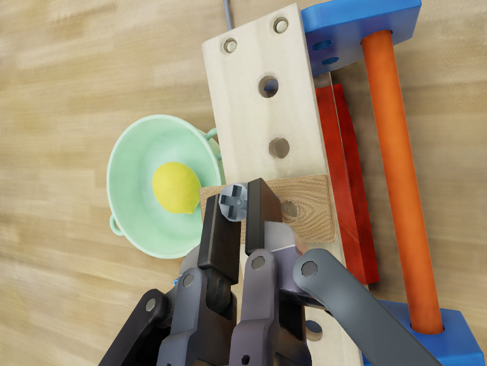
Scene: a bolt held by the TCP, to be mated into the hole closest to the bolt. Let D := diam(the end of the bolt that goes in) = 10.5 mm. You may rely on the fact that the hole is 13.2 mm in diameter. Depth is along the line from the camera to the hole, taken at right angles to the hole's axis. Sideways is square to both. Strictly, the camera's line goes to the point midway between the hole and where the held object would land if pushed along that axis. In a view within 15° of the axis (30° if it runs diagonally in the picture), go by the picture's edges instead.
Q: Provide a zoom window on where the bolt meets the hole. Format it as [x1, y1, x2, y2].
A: [230, 150, 330, 250]
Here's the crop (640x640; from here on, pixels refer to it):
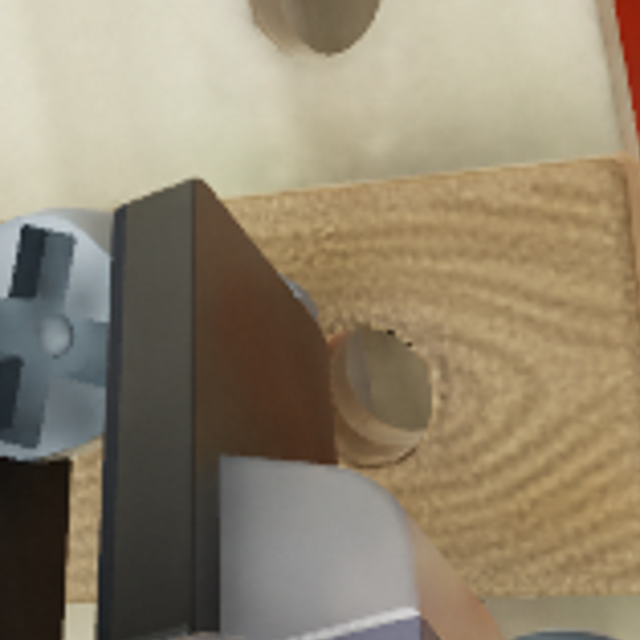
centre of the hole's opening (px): [363, 396]
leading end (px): [279, 321]
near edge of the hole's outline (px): [424, 368]
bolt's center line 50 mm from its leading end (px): [43, 336]
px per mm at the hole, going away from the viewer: 9.9
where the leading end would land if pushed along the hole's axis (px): [291, 317]
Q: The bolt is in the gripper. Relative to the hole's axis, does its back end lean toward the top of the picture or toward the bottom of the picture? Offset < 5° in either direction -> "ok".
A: up
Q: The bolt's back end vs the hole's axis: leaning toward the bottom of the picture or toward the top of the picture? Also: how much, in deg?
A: up, 6°
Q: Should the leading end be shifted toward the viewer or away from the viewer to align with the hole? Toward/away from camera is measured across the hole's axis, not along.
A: toward
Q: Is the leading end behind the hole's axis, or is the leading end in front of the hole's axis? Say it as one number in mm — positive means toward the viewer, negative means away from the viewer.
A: -3.0
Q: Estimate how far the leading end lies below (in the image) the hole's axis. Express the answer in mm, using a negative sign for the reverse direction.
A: -9.9
